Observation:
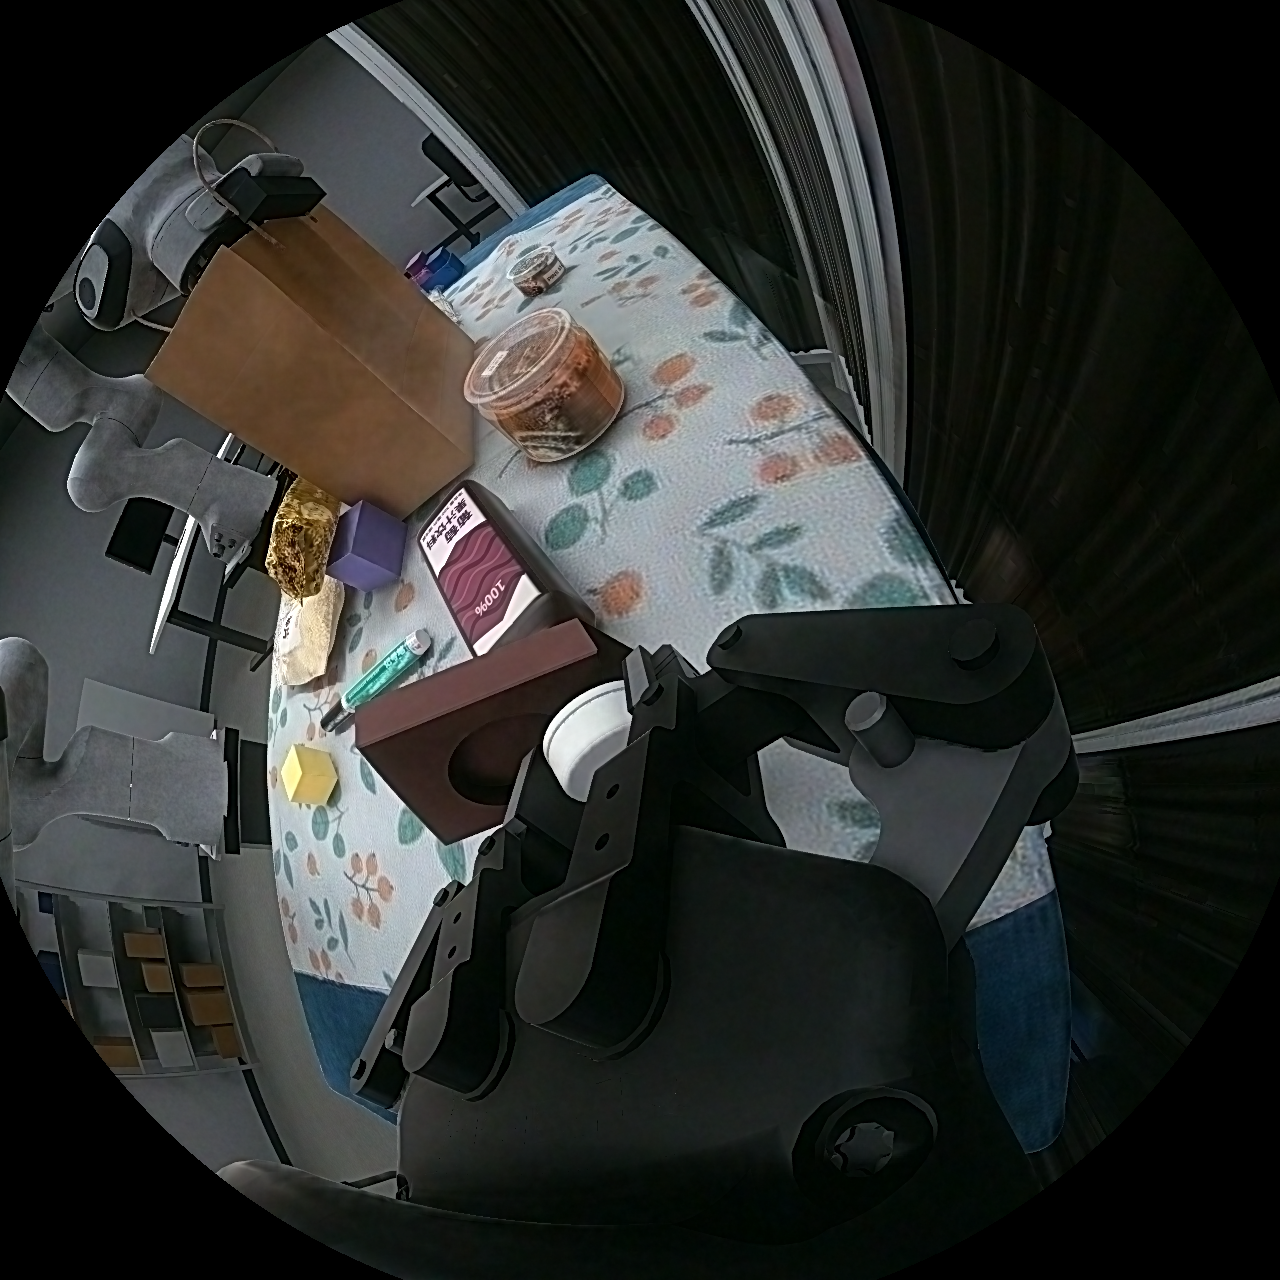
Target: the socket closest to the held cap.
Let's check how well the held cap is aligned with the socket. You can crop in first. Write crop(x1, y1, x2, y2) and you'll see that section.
crop(360, 460, 830, 930)
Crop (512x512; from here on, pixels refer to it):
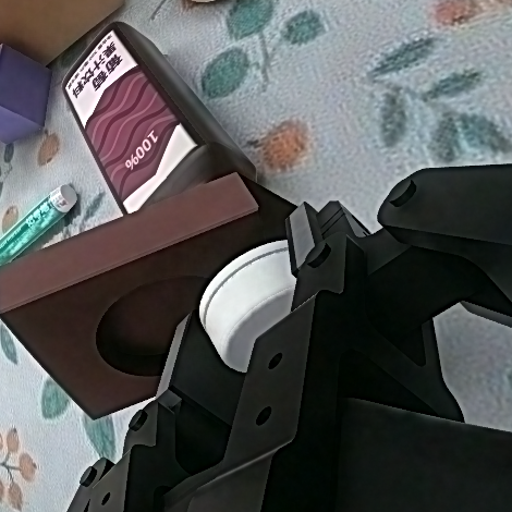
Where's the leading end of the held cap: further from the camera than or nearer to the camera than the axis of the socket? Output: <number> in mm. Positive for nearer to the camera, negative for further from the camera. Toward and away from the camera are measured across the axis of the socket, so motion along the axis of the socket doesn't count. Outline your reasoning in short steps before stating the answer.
Leading end at (265, 291), socket at (169, 330)
Gap along the axis ≈ 8.7 mm
Pushed straight in, it lands at (252, 270)
Its miss has a component of 21.7 px nearer to the camera
Scale that way ≈ 2.28 px/mm
Offset = 21.7 / 2.28 = 9.5 mm
Answer: 9.5
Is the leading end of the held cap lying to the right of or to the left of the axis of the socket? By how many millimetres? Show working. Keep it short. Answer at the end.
Leading end at (265, 291), socket at (169, 330)
Gap along the axis ≈ 8.7 mm
Pushed straight in, it lands at (252, 270)
Its miss has a component of 101.3 px to the right
Scale that way ≈ 3.53 px/mm
Offset = 101.3 / 3.53 = 28.7 mm
Answer: right, 28.7 mm
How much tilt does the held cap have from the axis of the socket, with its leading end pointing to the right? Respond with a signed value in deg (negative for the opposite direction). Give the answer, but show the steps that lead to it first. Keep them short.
Leading end at (265, 291)
10 mm back along its center line: (281, 319)
If it were straight, that would be at (280, 318)
The difference has a component of 0.9 px to the right
At about 3.9 px/mm, that's 0.9 / 3.9 = 0.2 mm
Its rear end leans asin(0.2 / 10) = 1° that way, so its leading end points to the left
Answer: -1
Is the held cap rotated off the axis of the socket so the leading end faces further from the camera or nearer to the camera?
nearer
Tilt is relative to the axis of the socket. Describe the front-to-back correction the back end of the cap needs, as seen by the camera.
Leaning toward the camera
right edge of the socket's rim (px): (237, 300)
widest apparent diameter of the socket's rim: 148 px
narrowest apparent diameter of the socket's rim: 94 px
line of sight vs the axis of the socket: 51°
